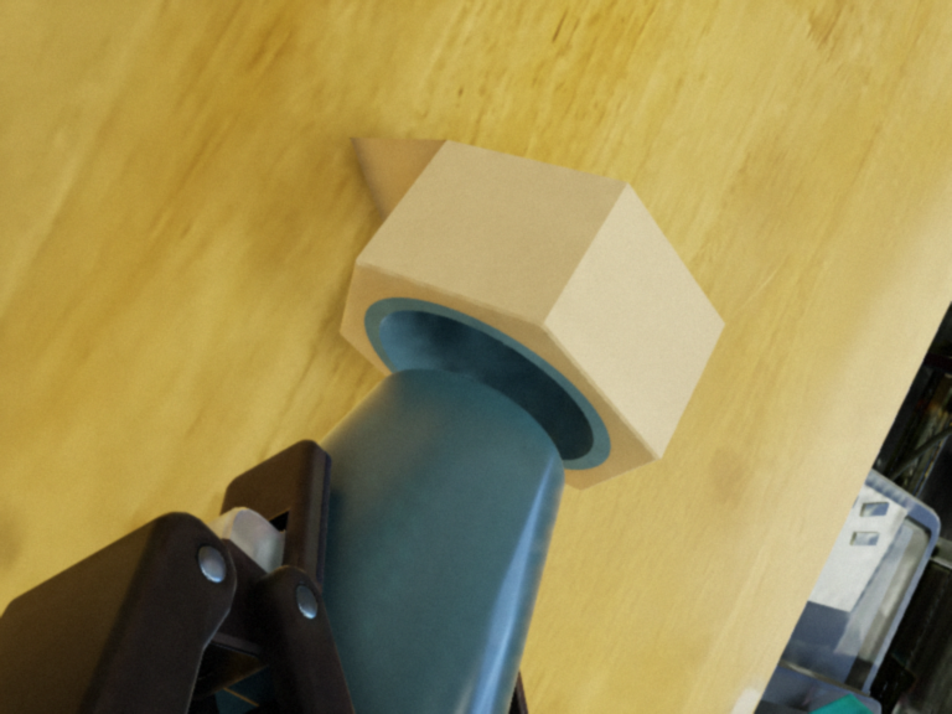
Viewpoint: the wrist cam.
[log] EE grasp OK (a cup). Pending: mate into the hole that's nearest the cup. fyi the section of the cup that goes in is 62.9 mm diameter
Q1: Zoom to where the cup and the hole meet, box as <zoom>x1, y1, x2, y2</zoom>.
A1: <zoom>280, 234, 760, 714</zoom>
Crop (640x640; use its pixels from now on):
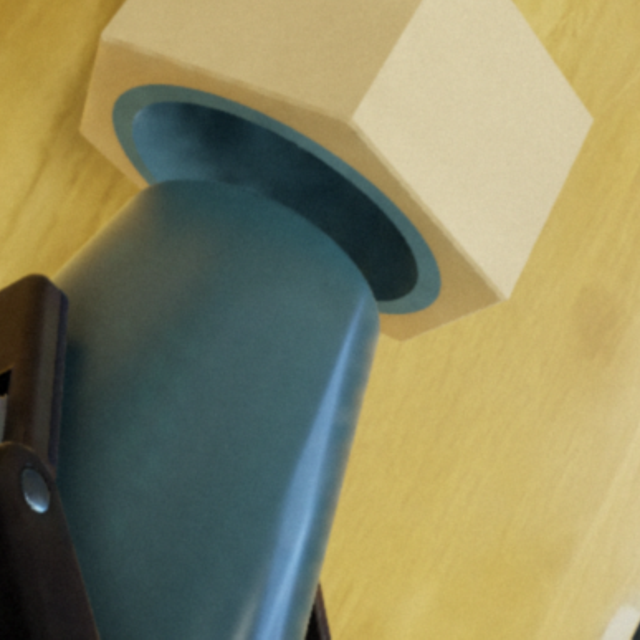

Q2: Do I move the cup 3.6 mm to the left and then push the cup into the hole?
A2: No. Swing the cup's rear end 15° away from the viewer, pivoting on its leading end. Then make that move, and slide it straight in.

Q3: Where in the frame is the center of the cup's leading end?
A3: [248, 278]

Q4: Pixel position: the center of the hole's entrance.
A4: [269, 208]

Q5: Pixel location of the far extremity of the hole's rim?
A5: [243, 253]

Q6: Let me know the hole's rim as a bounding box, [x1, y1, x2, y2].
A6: [132, 101, 417, 301]

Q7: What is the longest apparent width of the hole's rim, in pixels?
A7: 328 px

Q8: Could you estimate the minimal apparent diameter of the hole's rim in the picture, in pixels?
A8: 119 px

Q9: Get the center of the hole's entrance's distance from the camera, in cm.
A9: 20.3 cm

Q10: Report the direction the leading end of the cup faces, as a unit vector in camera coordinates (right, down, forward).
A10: [0.41, -0.67, 0.62]

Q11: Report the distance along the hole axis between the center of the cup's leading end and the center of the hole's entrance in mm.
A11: 14.5 mm

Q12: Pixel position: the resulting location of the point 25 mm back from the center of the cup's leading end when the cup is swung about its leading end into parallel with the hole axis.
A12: [181, 389]

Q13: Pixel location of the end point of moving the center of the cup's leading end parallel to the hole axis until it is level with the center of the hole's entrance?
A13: [284, 218]
